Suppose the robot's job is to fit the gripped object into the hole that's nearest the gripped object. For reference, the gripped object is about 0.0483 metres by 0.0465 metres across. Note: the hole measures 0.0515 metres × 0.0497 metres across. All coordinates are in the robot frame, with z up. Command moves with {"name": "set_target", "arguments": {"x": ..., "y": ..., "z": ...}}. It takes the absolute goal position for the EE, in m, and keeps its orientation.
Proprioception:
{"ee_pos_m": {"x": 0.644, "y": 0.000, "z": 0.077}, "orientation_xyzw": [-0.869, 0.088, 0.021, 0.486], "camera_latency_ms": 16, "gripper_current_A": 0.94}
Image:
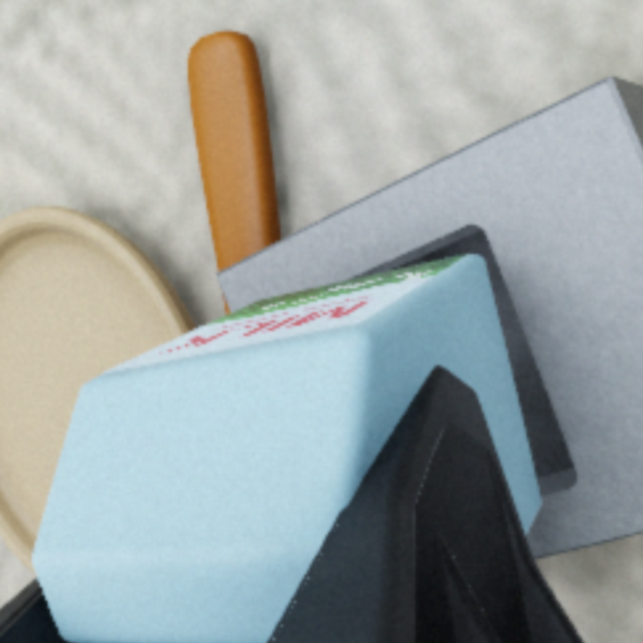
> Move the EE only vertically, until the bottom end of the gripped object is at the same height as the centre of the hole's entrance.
{"name": "set_target", "arguments": {"x": 0.644, "y": 0.000, "z": 0.069}}
